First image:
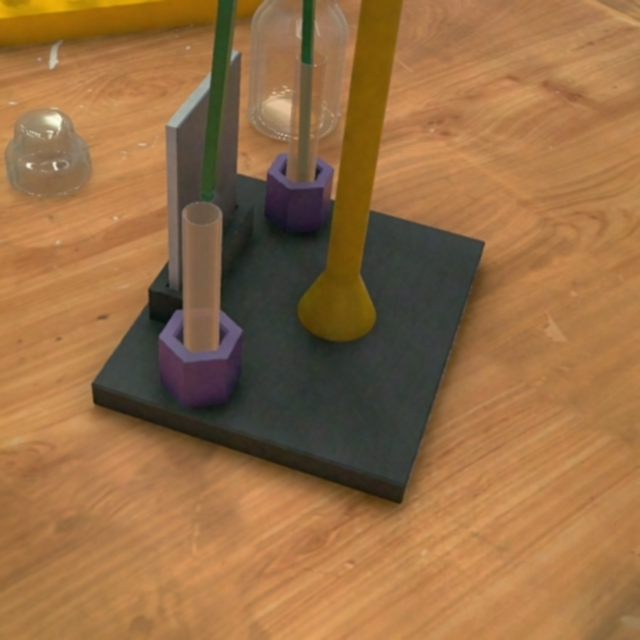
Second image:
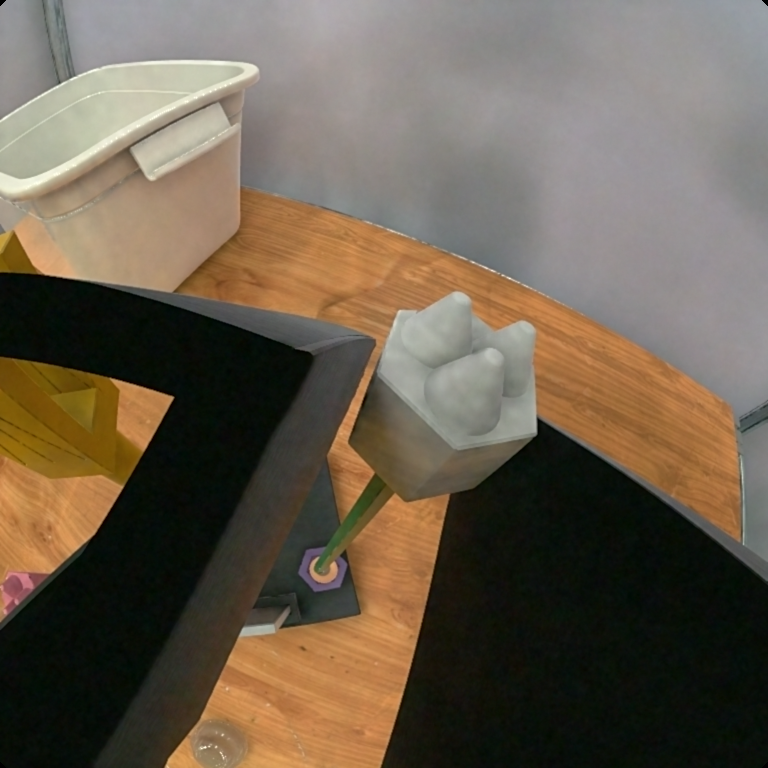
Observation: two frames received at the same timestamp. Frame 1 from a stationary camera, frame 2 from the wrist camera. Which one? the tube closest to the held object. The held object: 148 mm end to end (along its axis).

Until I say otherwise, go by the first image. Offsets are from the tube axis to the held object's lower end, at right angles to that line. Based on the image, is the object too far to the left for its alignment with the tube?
No
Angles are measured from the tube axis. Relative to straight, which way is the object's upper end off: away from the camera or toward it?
Its upper end is off toward the camera.
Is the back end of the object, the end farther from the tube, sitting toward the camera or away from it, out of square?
Toward the camera
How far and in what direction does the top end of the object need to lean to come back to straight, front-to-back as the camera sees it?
11° away from the camera
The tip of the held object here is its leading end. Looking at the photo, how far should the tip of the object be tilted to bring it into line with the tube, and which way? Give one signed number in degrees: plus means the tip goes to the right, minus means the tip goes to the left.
4°
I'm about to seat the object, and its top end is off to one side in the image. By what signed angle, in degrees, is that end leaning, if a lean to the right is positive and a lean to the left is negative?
4°
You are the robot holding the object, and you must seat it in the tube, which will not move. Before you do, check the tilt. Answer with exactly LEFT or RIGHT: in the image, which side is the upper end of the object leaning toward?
RIGHT
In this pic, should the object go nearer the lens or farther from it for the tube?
Nearer
